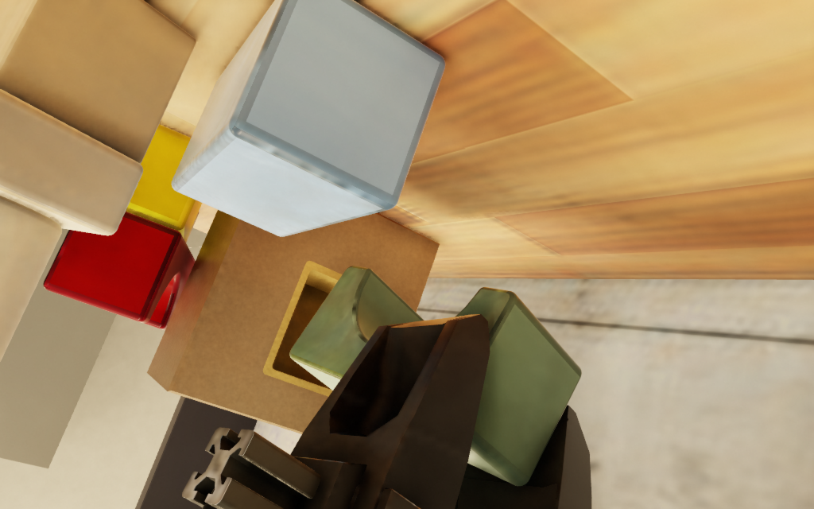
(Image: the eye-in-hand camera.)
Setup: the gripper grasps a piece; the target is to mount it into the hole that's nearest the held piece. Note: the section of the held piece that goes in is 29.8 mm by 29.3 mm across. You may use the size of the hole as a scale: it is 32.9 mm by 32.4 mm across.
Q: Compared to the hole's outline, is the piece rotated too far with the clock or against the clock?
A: with
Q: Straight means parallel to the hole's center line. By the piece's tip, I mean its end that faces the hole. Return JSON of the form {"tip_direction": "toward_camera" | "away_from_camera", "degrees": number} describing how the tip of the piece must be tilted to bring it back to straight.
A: {"tip_direction": "away_from_camera", "degrees": 11.9}
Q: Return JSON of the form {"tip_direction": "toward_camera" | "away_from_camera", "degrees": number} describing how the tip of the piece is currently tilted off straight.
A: {"tip_direction": "toward_camera", "degrees": 11.9}
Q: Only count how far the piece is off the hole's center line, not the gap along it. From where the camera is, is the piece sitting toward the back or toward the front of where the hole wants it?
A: front
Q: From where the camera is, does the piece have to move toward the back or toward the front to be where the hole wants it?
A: back
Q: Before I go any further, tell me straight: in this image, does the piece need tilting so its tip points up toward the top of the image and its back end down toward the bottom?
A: No
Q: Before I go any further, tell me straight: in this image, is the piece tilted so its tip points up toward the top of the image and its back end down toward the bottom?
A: Yes
